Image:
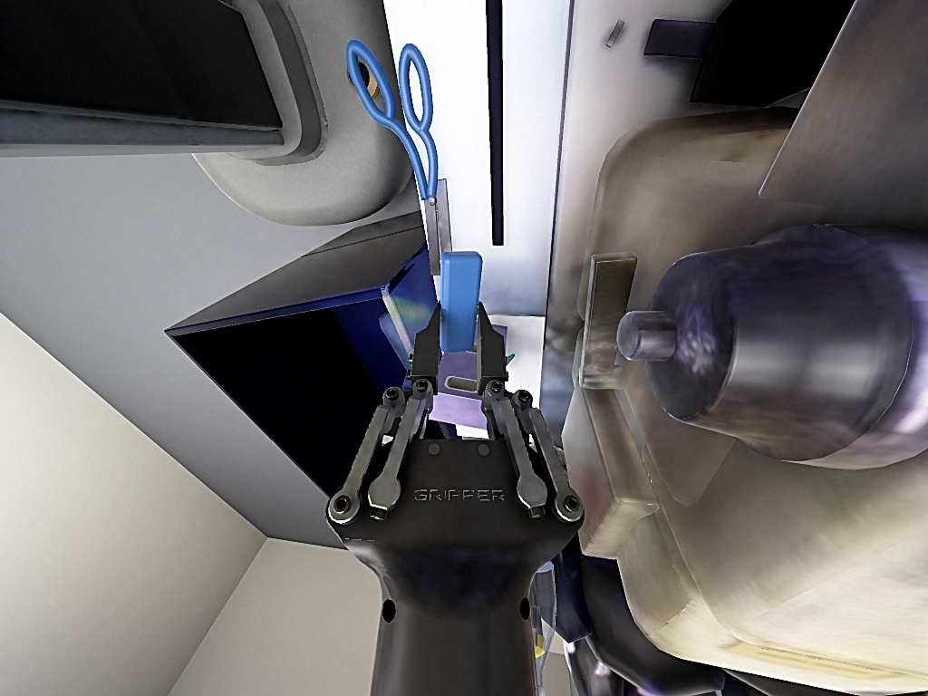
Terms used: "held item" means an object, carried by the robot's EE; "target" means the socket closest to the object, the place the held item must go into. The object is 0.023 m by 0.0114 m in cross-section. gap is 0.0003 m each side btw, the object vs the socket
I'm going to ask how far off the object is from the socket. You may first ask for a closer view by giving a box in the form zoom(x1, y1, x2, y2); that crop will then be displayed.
zoom(360, 210, 570, 420)
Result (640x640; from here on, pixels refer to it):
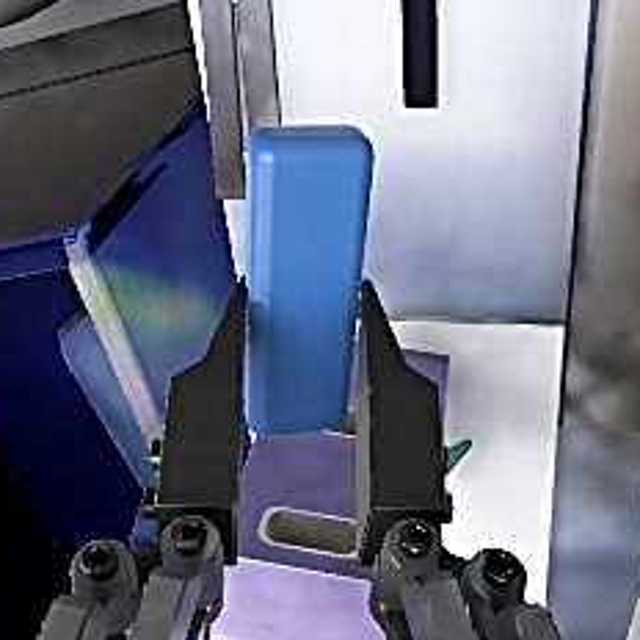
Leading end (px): (295, 425)
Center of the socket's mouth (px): (313, 531)
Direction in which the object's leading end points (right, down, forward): [-0.06, 0.78, 0.63]
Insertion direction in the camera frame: [-0.08, 0.79, 0.60]
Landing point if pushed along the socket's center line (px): (286, 529)
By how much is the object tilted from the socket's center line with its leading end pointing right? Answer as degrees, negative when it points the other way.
1
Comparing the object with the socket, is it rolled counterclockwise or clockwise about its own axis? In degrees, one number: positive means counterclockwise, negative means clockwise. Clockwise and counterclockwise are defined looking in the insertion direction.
24
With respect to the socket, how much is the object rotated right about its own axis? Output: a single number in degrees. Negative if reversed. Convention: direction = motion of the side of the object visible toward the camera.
24
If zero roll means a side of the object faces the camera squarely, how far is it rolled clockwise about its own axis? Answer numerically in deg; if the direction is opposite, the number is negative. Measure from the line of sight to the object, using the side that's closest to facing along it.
-16
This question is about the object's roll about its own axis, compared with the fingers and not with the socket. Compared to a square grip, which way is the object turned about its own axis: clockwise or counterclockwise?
Counterclockwise
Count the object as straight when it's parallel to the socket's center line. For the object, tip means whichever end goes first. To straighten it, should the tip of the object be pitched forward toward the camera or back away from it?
The tip should be pitched forward toward the camera.
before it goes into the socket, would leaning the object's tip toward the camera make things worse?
no
